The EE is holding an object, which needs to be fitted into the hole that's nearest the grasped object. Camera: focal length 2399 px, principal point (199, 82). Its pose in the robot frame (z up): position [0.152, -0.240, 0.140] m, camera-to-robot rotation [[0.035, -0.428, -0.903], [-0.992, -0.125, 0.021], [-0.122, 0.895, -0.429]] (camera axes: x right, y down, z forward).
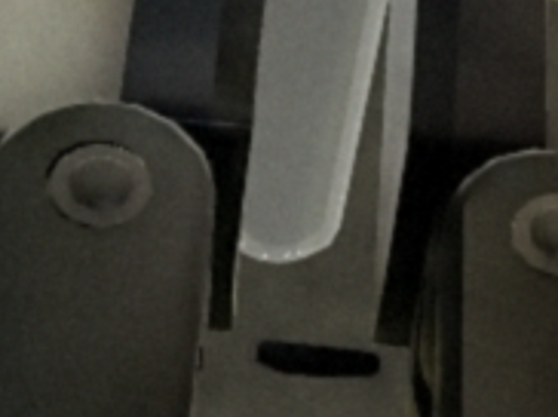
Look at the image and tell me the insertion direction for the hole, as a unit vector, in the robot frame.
[-1.00, 0.00, 0.00]
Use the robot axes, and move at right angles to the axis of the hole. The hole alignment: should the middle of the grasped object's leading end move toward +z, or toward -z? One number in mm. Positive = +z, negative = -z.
3
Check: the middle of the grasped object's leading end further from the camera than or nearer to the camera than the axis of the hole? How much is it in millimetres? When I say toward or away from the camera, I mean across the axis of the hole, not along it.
2 mm further
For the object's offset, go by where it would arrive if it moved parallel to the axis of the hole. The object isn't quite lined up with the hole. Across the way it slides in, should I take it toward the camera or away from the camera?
toward
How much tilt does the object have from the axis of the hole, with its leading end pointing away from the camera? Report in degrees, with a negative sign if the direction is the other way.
-11.2
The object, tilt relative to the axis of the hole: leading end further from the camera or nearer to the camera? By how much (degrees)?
11.2° nearer
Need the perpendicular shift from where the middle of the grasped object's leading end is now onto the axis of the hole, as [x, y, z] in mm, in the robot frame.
[0.0, -5.6, 2.8]
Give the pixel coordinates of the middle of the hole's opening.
(316, 361)
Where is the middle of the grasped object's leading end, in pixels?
(270, 254)
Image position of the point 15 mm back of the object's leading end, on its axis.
(288, 152)
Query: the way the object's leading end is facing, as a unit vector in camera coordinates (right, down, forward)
[-0.07, 0.59, 0.80]
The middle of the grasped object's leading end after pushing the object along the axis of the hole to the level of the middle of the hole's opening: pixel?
(258, 324)
